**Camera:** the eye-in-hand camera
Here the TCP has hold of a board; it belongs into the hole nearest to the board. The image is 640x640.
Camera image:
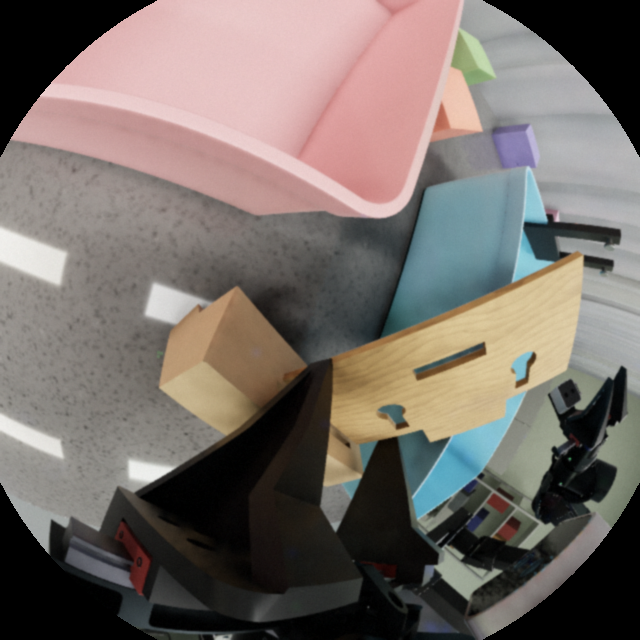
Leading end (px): (326, 416)
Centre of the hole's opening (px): (320, 422)
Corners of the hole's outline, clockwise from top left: (277, 380), (349, 442), (350, 449), (276, 388)
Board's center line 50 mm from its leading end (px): (421, 389)
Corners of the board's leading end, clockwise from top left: (284, 373), (356, 439), (356, 444), (282, 380)
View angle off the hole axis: 66°
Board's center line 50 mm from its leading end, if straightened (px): (417, 377)
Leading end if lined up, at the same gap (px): (326, 419)
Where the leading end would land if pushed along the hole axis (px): (319, 418)
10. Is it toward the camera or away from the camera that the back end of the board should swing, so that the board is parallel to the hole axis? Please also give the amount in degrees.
Away, 7°
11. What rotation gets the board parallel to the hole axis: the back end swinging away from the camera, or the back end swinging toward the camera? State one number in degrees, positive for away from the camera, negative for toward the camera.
7
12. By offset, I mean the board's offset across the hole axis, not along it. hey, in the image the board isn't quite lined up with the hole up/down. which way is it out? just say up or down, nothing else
up
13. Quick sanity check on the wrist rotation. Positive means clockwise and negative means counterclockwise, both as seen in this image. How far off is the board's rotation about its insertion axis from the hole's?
2°
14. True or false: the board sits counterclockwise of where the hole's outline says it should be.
False.
